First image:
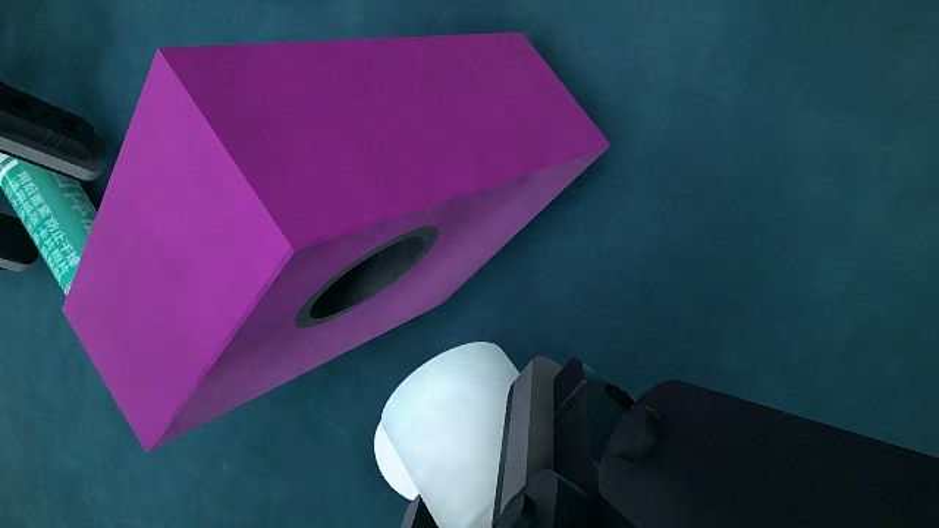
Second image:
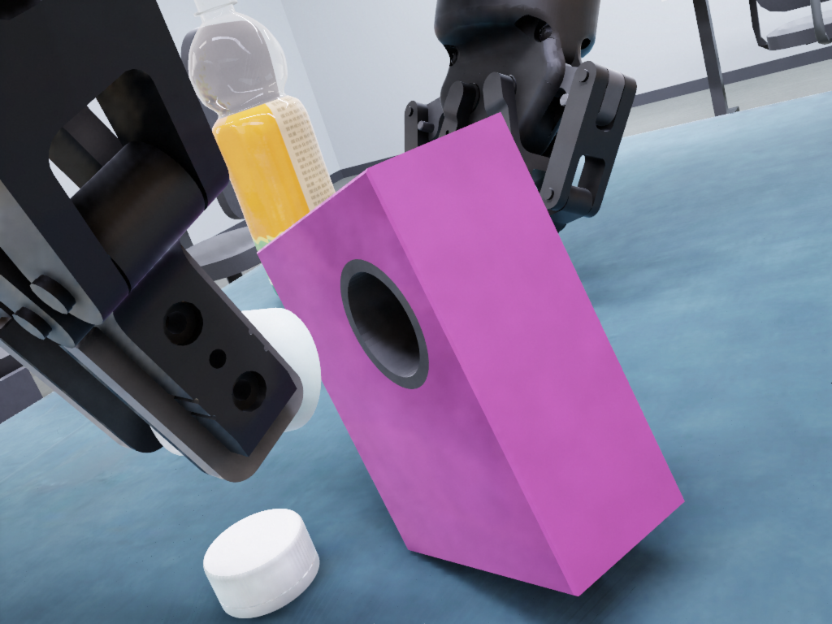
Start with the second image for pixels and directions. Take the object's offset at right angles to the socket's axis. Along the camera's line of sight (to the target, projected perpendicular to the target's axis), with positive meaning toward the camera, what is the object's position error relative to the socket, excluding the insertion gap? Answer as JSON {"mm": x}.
{"mm": 2.0}

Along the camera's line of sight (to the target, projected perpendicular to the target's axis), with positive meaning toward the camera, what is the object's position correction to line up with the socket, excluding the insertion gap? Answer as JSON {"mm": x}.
{"mm": -2.0}

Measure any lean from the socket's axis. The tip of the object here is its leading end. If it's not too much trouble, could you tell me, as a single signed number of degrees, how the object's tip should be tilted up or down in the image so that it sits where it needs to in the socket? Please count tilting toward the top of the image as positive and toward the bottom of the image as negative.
+15°

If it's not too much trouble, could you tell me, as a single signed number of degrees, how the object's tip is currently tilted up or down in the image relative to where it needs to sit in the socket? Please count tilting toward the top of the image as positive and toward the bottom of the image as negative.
-15°

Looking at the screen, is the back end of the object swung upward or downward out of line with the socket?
upward

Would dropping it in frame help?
Yes

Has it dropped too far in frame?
No

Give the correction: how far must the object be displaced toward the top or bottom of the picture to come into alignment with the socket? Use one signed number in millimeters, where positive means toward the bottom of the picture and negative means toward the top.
+2.0 mm

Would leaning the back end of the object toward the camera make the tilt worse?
Yes
